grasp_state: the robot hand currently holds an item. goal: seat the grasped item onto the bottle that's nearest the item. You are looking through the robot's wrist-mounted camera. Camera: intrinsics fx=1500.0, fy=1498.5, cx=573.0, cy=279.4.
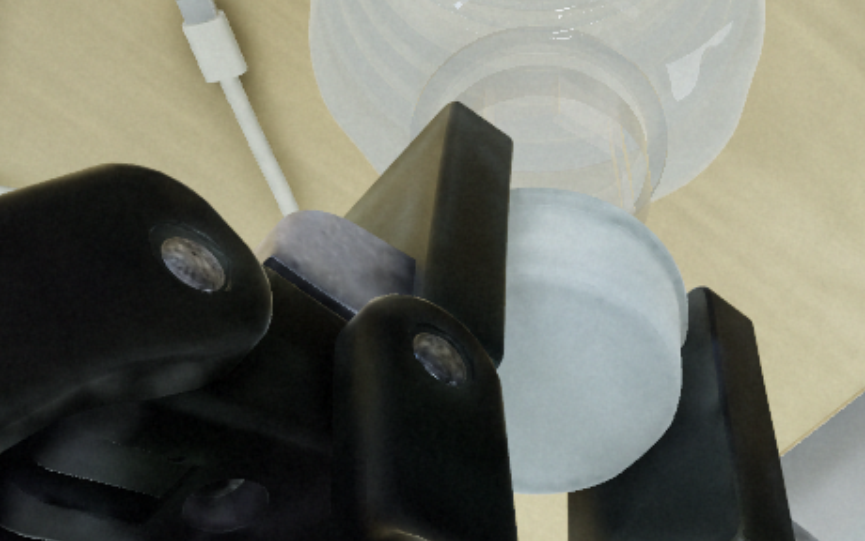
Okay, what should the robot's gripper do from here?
Move the item 3.1 mm away from the camera. Then push it straight on.
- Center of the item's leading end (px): (538, 312)
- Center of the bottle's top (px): (539, 196)
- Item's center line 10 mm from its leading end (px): (535, 378)
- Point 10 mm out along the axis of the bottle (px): (540, 246)
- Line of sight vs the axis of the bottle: 31.6 degrees
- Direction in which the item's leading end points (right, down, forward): [0.01, -0.58, 0.82]
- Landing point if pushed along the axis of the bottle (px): (536, 172)
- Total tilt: 1.9 degrees
